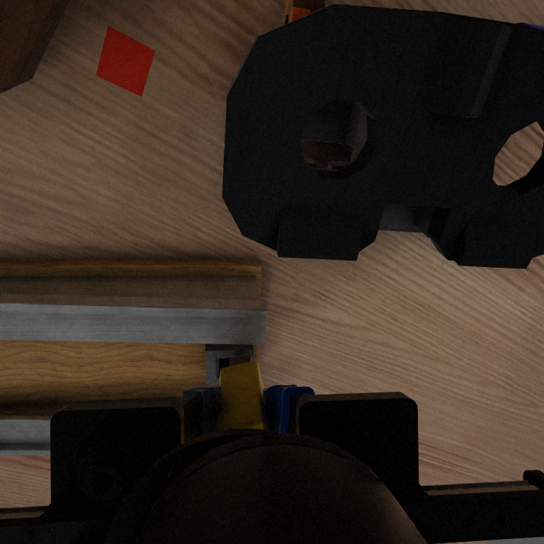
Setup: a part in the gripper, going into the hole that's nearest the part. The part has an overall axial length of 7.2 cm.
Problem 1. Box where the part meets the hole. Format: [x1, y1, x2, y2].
[190, 300, 330, 440]
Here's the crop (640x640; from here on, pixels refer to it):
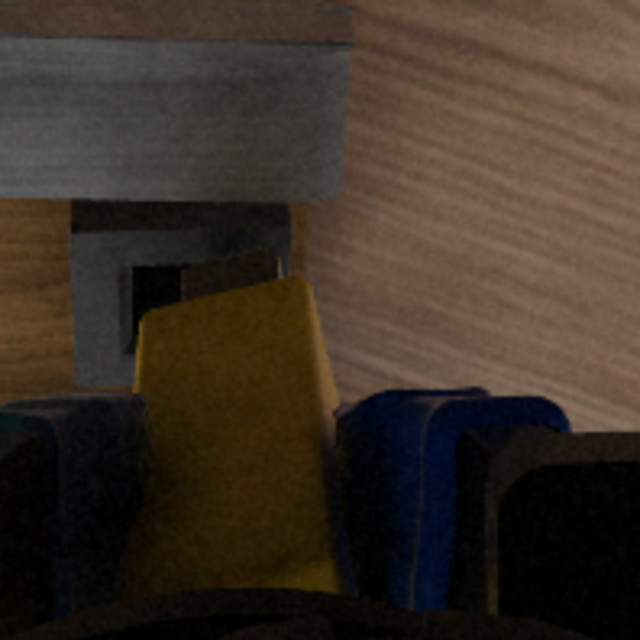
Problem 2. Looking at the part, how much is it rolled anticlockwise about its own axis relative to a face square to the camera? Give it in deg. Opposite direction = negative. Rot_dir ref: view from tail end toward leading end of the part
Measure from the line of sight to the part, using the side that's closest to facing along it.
11
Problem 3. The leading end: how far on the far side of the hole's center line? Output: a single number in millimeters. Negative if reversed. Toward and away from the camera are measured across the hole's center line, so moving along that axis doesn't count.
-7
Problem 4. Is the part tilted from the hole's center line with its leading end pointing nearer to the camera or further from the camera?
Further
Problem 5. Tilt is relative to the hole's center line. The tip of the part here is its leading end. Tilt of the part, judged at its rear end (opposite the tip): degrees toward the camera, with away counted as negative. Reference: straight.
18°
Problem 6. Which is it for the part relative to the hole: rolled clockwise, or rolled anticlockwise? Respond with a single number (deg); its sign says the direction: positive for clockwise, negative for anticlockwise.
-14
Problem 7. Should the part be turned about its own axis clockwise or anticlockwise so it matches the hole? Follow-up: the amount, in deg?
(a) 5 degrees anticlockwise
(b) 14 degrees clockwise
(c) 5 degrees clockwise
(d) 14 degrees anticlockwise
b
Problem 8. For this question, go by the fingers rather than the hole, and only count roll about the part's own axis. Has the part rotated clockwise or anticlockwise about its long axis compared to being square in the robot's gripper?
Anticlockwise
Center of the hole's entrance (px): (181, 309)
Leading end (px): (239, 289)
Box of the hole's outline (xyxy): [122, 265, 240, 353]
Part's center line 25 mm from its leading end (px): (242, 393)
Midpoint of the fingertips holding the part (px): (245, 484)
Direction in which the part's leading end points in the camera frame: [-0.09, -0.23, 0.97]
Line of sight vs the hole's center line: 46 degrees
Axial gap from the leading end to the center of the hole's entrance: 4 mm
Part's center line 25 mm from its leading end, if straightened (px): (248, 449)
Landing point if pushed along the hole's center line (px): (237, 264)
